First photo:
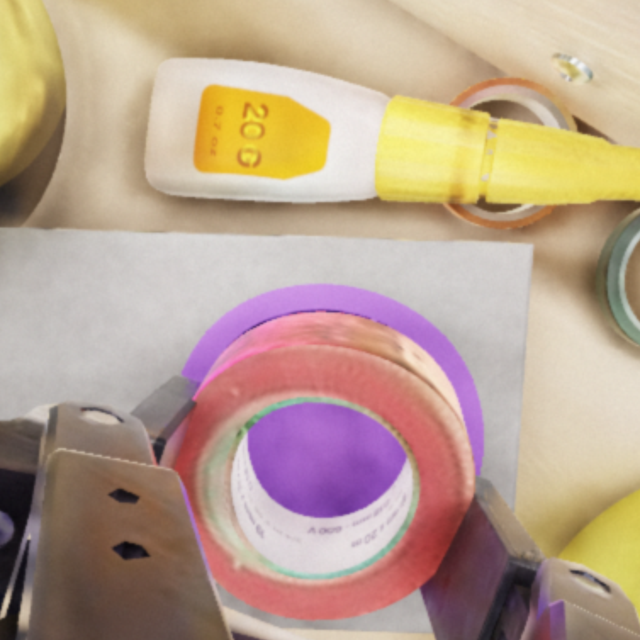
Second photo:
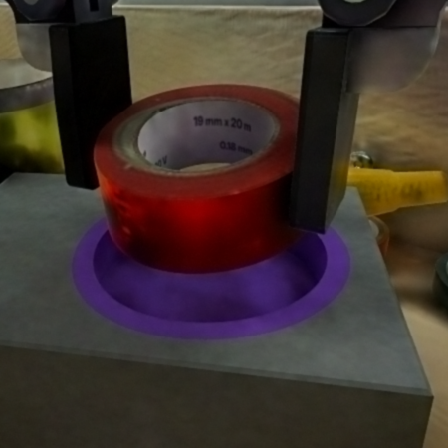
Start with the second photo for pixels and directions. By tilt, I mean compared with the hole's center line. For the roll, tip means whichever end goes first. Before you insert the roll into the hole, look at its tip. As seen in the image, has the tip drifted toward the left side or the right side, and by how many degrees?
The right side, 5 degrees
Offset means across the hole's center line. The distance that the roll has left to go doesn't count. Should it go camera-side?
Yes.
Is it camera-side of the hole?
No.
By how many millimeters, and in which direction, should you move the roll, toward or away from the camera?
4 mm toward the camera
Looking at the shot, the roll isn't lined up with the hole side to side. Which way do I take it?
Left
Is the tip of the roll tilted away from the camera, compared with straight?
Yes
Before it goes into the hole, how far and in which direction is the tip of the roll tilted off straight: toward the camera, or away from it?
11° away from the camera
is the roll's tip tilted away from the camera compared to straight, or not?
yes
